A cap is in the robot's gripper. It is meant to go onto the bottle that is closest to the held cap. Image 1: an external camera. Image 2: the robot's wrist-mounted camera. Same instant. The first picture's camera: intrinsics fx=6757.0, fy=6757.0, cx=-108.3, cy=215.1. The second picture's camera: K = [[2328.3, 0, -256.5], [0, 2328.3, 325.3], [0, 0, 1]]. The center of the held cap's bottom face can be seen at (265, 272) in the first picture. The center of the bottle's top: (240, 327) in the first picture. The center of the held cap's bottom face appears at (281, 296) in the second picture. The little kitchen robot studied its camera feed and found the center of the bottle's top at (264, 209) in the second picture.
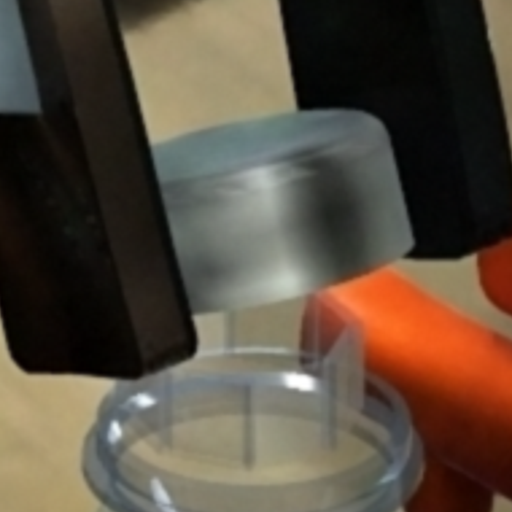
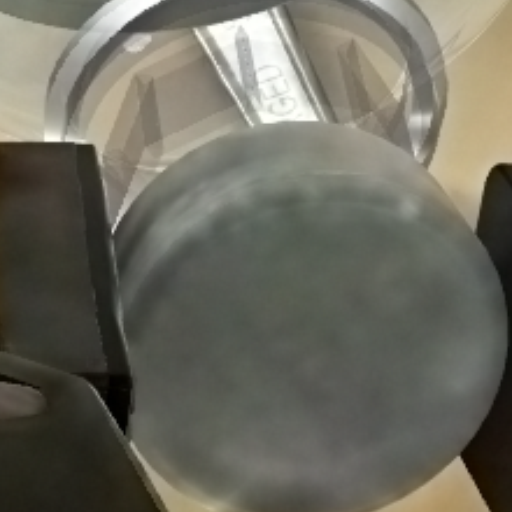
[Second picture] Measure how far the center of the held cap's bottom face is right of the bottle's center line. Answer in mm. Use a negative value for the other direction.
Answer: 0.0
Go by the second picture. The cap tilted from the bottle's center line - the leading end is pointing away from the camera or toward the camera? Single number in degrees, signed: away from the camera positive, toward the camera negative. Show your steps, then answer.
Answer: Leading end at (281, 296)
10 mm back along its center line: (306, 363)
If it were straight, that would be at (301, 403)
The difference has a component of 31.8 px toward the camera
At about 9.71 px/mm, that's 31.8 / 9.71 = 3.3 mm
Its tail end leans asin(3.3 / 10) = 19° that way, so its leading end points away from the camera
=> 19
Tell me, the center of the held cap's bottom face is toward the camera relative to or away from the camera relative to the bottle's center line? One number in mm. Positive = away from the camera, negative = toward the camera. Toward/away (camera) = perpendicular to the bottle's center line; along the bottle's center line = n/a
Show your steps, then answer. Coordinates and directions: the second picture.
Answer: The second picture: leading end at (281, 296), bottle at (264, 209)
The first picture: leading end at (265, 272), bottle at (240, 327)
Let g be the gap along the axis, d the offset away from the second picture's camera, and s the offset to the right in the second picture
s ≈ 0.0 mm
In the second picture it looks 6.2 mm out along the axis: 0.71 g + 0.7 d = 6.2
In the first picture it looks 4.8 mm out along the axis: 0.89 g - 0.27 d + 0.37 s = 4.8
Solving: g = 6.2 mm, d = 2.6 mm
=> 2.6
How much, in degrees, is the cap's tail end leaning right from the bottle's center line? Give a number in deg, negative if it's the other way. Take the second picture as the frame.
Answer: 4
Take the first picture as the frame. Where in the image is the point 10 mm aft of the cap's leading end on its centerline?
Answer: (240, 161)
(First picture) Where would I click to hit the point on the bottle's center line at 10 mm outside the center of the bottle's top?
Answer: (240, 225)
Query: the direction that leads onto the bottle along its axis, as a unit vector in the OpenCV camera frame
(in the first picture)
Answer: [0.02, 0.90, 0.44]
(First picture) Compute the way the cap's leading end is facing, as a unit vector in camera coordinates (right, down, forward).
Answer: [0.22, 0.96, 0.17]
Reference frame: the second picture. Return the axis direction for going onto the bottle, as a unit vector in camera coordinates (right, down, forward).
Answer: [0.02, -0.73, 0.68]
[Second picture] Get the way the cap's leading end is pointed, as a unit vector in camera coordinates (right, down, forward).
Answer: [0.04, -0.46, 0.89]
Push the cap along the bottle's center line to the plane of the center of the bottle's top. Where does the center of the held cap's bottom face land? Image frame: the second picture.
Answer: (269, 234)
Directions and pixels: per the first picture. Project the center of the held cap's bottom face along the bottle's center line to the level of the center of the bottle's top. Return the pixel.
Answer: (264, 336)
